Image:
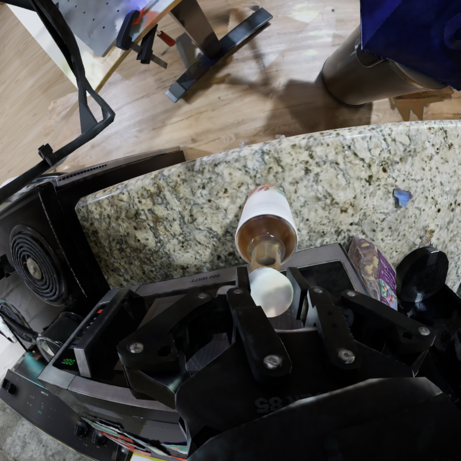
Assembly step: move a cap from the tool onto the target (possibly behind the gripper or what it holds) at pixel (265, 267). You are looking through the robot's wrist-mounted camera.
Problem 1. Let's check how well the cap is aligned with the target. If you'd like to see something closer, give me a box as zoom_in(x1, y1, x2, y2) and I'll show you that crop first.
zoom_in(210, 240, 320, 350)
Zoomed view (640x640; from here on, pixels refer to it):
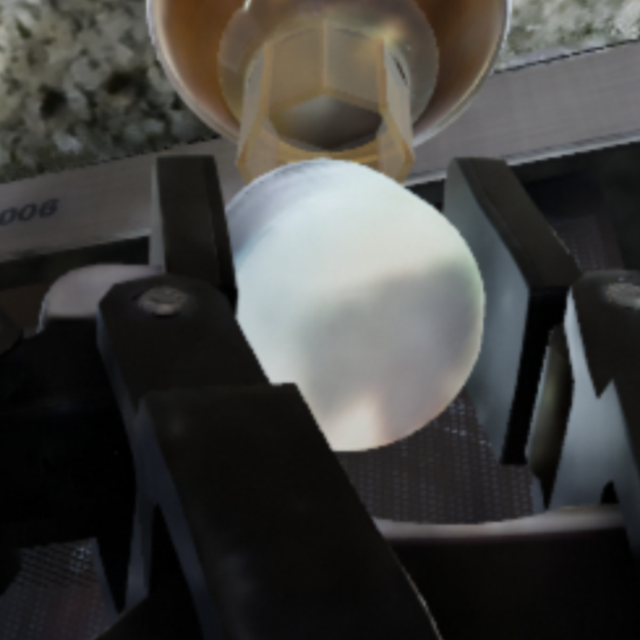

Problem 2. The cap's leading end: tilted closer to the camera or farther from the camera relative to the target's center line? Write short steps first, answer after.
Leading end at [319, 278]
20 mm back along its center line: [346, 324]
If it were straight, that would be at [316, 383]
The difference has a component of 50.0 px closer to the camera
At about 6.87 px/mm, that's 50.0 / 6.87 = 7.3 mm
Its tail end leans asin(7.3 / 20) = 21° that way, so its leading end points farther from the camera
So: farther

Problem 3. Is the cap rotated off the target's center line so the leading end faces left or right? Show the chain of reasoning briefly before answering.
Leading end at [319, 278]
20 mm back along its center line: [346, 324]
If it were straight, that would be at [316, 383]
The difference has a component of 28.1 px right
At about 8.96 px/mm, that's 28.1 / 8.96 = 3.1 mm
Its tail end leans asin(3.1 / 20) = 9° that way, so its leading end points left
So: left
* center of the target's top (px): [325, 163]
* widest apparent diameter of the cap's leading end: 243 px
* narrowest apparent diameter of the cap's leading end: 230 px
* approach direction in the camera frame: [0.14, -0.39, 0.91]
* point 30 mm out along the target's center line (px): [322, 291]
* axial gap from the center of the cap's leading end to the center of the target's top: 27.9 mm
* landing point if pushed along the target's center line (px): [322, 161]
